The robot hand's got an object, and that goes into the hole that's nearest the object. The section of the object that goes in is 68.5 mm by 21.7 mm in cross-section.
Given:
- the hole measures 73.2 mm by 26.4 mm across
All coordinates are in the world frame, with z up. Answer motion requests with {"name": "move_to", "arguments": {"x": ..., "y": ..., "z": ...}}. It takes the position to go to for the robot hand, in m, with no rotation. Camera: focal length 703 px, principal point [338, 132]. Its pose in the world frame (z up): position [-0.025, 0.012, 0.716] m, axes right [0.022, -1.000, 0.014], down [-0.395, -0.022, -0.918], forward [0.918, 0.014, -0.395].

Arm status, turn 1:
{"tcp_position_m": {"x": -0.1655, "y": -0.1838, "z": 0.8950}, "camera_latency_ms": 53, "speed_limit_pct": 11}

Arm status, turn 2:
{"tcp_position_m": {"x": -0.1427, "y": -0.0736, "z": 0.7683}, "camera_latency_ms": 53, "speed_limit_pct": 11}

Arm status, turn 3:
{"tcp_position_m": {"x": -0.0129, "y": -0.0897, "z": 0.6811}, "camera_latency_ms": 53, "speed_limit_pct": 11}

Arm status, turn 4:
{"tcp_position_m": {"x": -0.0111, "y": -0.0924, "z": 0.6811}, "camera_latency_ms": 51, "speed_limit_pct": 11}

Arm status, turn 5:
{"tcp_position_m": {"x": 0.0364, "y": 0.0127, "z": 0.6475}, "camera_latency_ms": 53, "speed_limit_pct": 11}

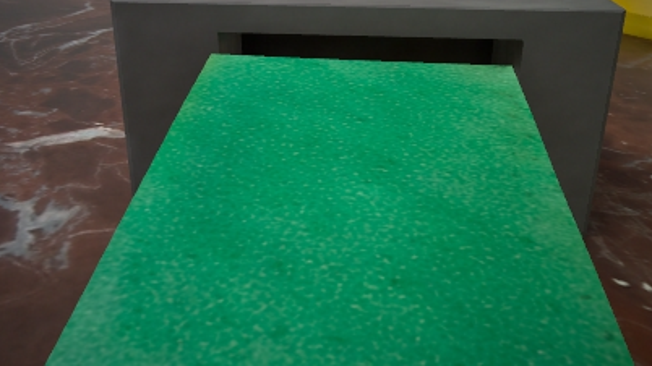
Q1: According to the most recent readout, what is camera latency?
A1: 53 ms
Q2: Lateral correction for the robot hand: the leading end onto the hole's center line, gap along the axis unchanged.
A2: {"name": "move_to", "arguments": {"x": 0.0364, "y": 0.0103, "z": 0.6476}}
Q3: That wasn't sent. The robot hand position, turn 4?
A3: {"x": -0.0111, "y": -0.0924, "z": 0.6811}
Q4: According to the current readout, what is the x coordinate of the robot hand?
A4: 0.0364 m
